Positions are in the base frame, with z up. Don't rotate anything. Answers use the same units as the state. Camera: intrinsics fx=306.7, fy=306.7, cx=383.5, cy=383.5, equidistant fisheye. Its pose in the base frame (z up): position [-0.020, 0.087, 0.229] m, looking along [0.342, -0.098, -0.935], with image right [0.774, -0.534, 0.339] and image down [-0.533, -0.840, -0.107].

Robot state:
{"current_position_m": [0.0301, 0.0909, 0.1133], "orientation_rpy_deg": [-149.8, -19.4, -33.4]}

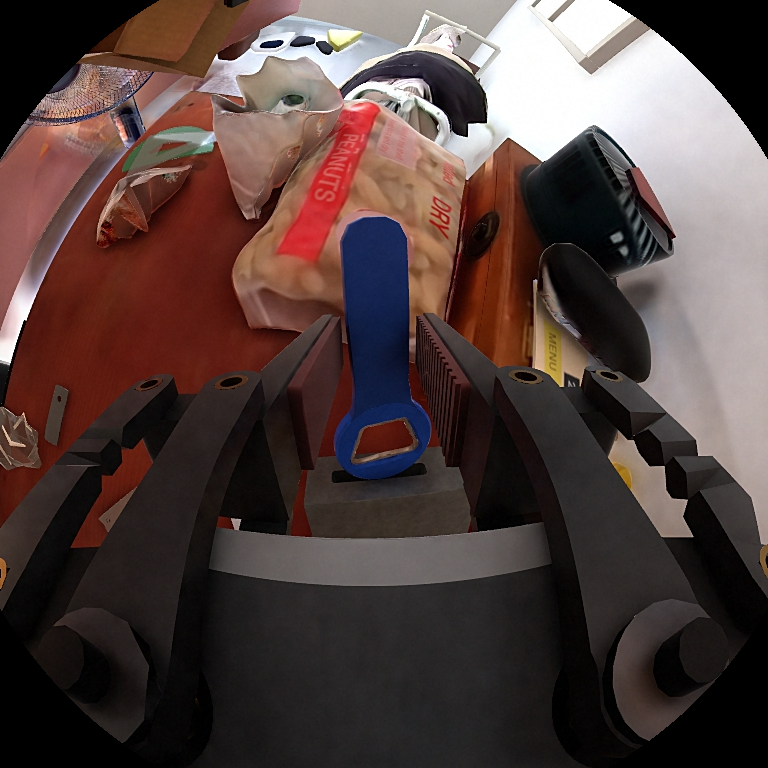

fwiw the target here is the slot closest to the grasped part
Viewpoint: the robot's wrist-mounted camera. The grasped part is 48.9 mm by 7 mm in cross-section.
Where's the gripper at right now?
[0.0301, 0.0909, 0.1133]
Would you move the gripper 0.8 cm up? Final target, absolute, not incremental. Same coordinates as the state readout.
[0.0301, 0.0909, 0.1213]
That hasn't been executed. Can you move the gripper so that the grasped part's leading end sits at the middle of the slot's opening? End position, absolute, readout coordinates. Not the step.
[0.0280, 0.0926, 0.1101]
